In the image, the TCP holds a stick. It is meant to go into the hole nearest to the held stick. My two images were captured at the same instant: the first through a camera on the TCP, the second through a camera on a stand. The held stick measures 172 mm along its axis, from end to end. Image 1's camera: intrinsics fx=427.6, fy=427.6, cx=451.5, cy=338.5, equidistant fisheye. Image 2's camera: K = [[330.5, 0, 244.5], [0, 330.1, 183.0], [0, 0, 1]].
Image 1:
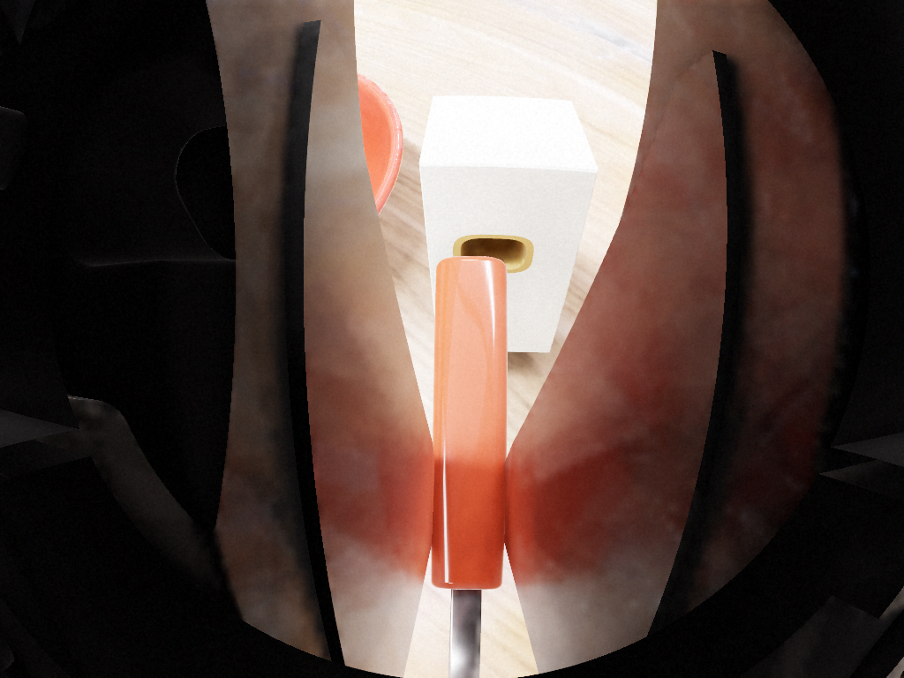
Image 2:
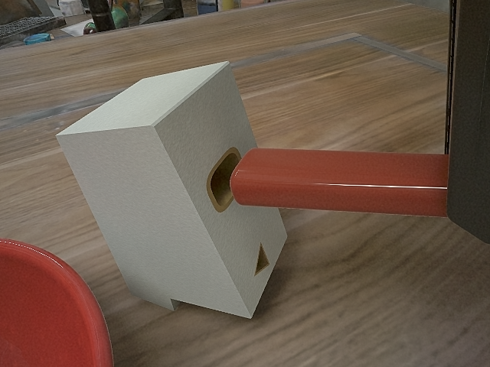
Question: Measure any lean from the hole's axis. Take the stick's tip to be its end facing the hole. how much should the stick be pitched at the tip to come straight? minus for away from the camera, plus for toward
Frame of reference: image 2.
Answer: -3°
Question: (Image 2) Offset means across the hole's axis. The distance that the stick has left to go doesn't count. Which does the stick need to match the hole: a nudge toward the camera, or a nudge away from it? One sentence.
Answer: It needs a nudge away from the camera.
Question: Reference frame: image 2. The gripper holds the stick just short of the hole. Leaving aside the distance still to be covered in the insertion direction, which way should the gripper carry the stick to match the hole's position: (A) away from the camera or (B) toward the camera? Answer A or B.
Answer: A
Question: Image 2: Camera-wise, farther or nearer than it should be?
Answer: Nearer
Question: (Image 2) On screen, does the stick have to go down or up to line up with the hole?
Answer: Down
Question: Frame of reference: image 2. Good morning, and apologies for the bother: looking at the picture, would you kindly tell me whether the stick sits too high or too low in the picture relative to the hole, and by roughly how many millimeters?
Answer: Too high, by 1.1 mm
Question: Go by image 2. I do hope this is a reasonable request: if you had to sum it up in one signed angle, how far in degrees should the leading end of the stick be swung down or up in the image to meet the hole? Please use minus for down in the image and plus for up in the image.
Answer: -3°
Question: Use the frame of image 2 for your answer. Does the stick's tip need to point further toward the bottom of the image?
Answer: Yes
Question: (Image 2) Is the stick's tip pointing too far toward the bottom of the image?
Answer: No
